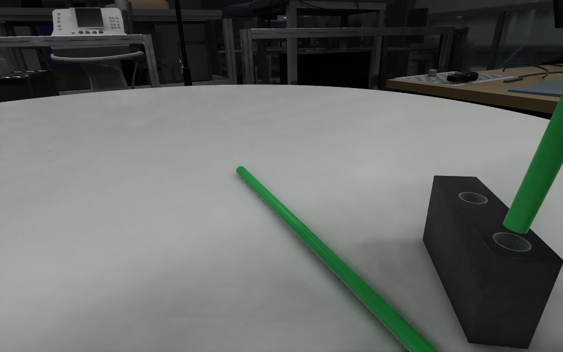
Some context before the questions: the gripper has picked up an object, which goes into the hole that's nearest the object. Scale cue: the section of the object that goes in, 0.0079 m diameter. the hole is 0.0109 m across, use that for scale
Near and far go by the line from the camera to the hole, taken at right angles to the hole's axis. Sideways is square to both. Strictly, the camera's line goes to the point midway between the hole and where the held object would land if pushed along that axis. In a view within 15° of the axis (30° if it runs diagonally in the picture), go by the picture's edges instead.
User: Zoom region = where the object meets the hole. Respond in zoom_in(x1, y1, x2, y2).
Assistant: zoom_in(423, 140, 563, 280)
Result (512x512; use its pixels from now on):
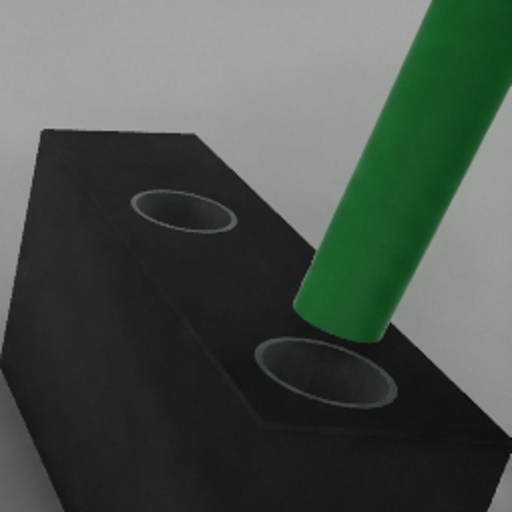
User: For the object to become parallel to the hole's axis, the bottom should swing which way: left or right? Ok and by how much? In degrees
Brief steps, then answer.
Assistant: Bottom at (336, 319)
30 mm back along its center line: (475, 36)
If it were straight, that would be at (426, 33)
The difference has a component of 48.5 px right
At about 14.4 px/mm, that's 48.5 / 14.4 = 3.4 mm
Its top leans asin(3.4 / 30) = 7° that way, so its bottom points left
So: right, 7°
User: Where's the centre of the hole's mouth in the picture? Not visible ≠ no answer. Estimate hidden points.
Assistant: (324, 371)
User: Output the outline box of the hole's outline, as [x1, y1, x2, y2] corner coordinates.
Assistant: [261, 340, 389, 404]
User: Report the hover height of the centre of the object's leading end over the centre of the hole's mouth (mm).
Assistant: 6.0 mm
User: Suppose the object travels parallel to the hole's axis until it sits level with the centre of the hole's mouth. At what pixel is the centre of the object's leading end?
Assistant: (320, 370)
